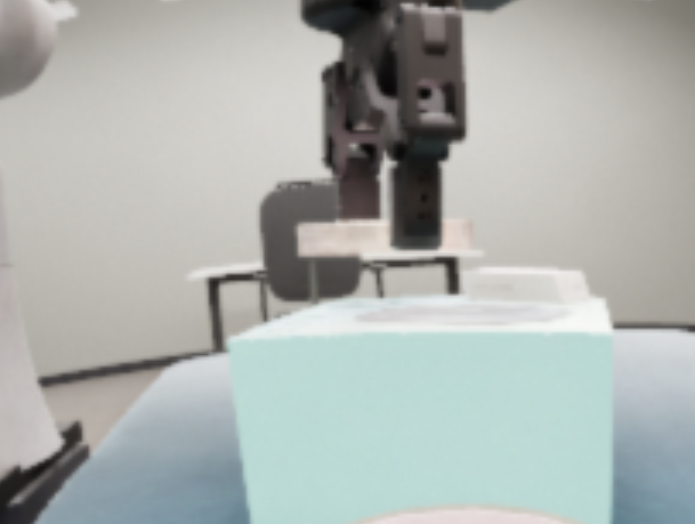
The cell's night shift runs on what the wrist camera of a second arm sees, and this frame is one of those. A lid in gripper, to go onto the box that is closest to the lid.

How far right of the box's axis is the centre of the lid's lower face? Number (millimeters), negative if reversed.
-27.2
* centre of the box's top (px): (443, 307)
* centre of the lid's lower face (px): (385, 251)
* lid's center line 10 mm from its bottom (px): (385, 231)
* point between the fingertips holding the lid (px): (385, 256)
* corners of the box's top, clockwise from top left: (225, 337), (337, 298), (603, 296), (613, 330)
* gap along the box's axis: 30.4 mm
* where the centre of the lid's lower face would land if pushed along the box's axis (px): (388, 312)
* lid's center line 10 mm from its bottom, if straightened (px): (384, 231)
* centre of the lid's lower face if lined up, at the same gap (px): (441, 248)
